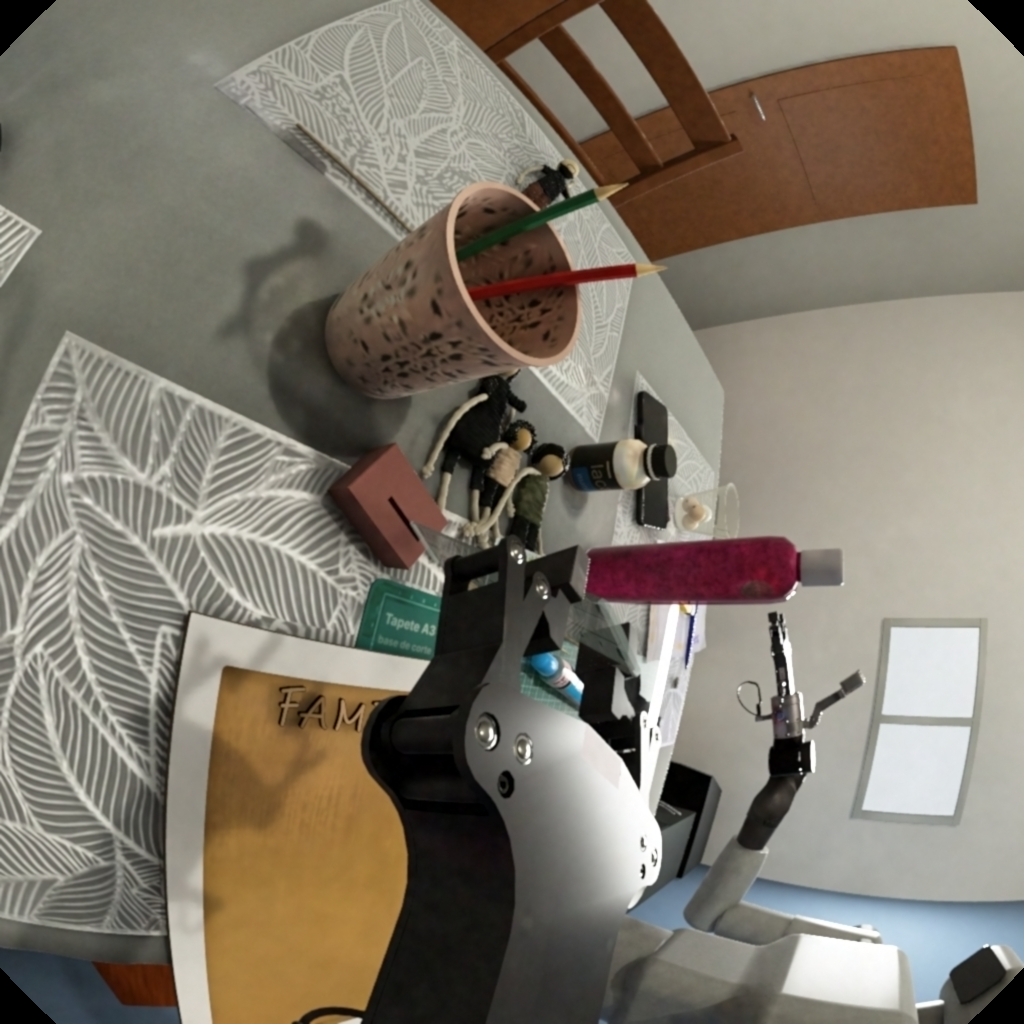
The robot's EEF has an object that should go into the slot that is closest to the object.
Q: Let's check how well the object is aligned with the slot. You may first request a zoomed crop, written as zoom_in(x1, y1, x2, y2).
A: zoom_in(330, 360, 630, 660)
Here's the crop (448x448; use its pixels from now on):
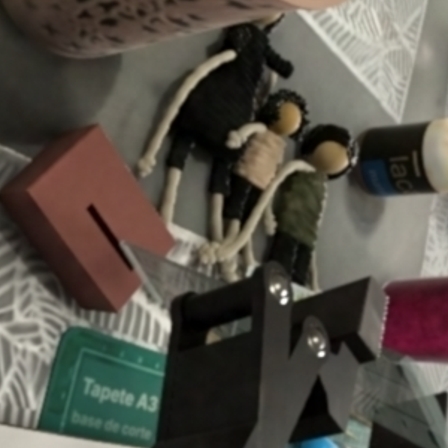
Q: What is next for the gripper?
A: Swing the object's rear end 8.1 degrees toward the top of the picture and 19.1 degrees away from the viewer, pivoting on its leading end. Turn it 6.0 degrees anticlockwise, as seen from its rear end. Shift the object 12.8 mm toward the top of the picture and 11.2 mm toward the viewer. Then guide it straight in.
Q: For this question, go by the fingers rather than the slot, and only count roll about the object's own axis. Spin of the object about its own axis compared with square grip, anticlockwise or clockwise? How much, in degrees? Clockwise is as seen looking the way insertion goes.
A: 7.7 degrees clockwise
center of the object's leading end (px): (139, 272)
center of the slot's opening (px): (111, 238)
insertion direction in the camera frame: [-0.75, 0.02, 0.66]
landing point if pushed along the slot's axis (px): (135, 272)
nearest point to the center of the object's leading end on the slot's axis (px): (115, 238)
